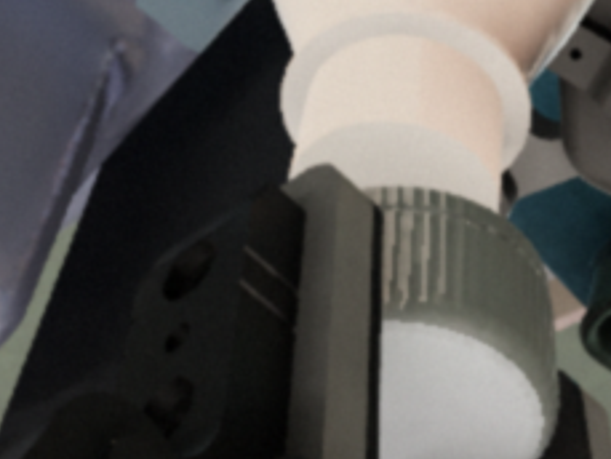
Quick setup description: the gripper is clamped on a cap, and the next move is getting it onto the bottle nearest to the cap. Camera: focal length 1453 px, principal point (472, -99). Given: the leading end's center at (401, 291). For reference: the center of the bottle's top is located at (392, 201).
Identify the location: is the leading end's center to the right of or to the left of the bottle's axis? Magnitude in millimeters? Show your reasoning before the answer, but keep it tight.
Leading end at (401, 291), bottle at (392, 201)
Gap along the axis ≈ 14.8 mm
Pushed straight on, it lands at (414, 193)
Its miss has a component of 20.7 px right
Scale that way ≈ 8.46 px/mm
Offset = 20.7 / 8.46 = 2.4 mm
So: Right, 2.4 mm
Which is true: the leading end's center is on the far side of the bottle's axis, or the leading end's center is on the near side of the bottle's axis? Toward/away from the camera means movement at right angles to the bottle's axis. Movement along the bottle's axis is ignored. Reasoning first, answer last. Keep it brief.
Leading end at (401, 291), bottle at (392, 201)
Gap along the axis ≈ 14.8 mm
Pushed straight on, it lands at (414, 193)
Its miss has a component of 10.3 px to the near side
Scale that way ≈ 6.02 px/mm
Offset = 10.3 / 6.02 = 1.7 mm
So: Near side
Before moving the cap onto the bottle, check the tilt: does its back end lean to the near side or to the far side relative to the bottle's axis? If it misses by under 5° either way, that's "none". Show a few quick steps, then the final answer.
Leading end at (401, 291)
10 mm back along its center line: (397, 365)
If it were straight, that would be at (391, 366)
The difference has a component of 1.6 px to the near side
At about 6.23 px/mm, that's 1.6 / 6.23 = 0.3 mm
Its back end leans asin(0.3 / 10) = 2° that way, so its leading end points to the far side
So: none
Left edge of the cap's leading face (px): (253, 277)
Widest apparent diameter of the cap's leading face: 296 px
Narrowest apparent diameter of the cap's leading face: 205 px
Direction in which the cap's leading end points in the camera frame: [0.01, -0.54, 0.84]
